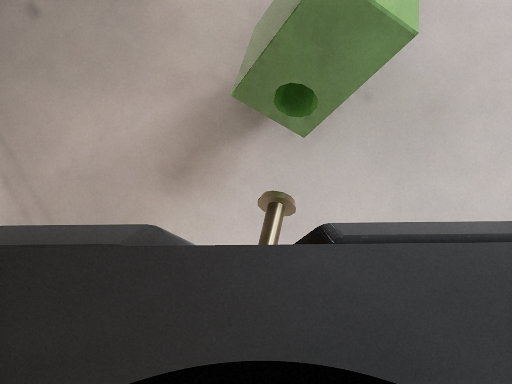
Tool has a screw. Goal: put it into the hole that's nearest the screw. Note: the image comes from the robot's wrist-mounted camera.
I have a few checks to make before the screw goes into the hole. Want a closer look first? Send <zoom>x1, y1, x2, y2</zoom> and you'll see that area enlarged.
<zoom>140, 20, 430, 310</zoom>
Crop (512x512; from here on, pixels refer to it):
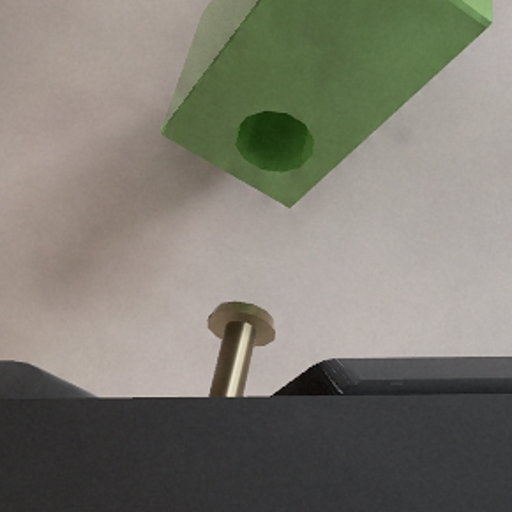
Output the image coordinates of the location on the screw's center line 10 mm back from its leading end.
[231, 371]
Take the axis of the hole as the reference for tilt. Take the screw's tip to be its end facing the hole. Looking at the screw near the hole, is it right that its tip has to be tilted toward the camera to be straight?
No
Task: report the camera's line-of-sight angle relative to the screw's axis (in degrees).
60°
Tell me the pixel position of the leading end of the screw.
[244, 312]
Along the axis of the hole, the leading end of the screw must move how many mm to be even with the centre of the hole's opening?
31.5 mm
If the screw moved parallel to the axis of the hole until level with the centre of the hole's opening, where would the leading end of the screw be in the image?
[277, 164]
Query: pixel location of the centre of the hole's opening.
[274, 142]
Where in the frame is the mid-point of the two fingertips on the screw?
[200, 492]
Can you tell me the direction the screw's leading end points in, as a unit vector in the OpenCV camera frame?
[0.22, -0.84, 0.50]
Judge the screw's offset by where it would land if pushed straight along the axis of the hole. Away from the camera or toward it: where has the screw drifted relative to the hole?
Away from it
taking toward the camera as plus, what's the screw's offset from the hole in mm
-4.8 mm
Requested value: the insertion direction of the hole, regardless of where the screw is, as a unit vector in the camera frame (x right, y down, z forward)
[0.21, -0.79, 0.57]
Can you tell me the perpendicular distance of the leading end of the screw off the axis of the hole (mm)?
5.0 mm
